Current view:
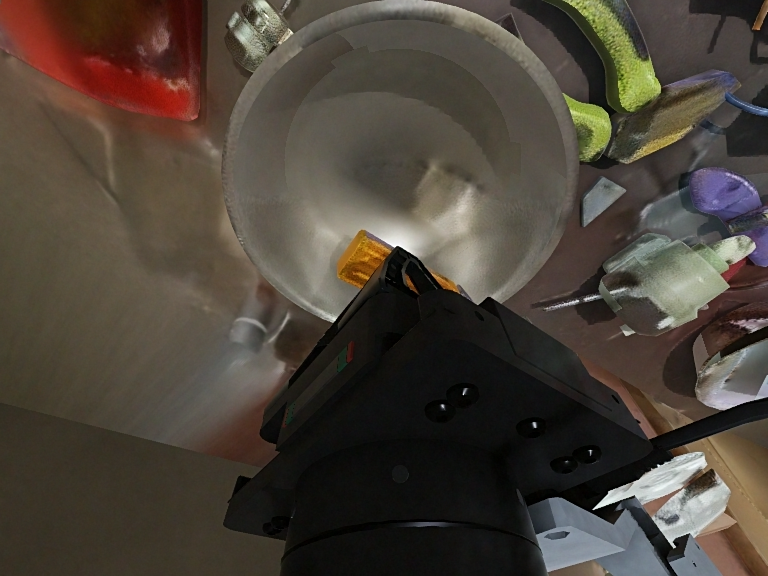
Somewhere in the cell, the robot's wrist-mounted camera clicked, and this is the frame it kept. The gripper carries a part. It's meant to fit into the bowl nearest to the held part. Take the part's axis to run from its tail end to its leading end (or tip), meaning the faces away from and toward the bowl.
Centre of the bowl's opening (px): (396, 223)
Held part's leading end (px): (413, 281)
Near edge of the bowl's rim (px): (386, 19)
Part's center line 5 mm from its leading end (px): (415, 287)
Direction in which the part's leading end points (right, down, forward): [-0.14, -0.61, 0.78]
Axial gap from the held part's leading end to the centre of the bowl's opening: 12.4 mm
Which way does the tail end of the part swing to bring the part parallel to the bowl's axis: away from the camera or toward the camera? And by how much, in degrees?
Away, 2°
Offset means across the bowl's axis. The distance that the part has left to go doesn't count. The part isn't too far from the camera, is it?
Yes, it is.
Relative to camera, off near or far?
Far
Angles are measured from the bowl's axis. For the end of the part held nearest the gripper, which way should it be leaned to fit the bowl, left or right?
left
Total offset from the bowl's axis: 29.8 mm
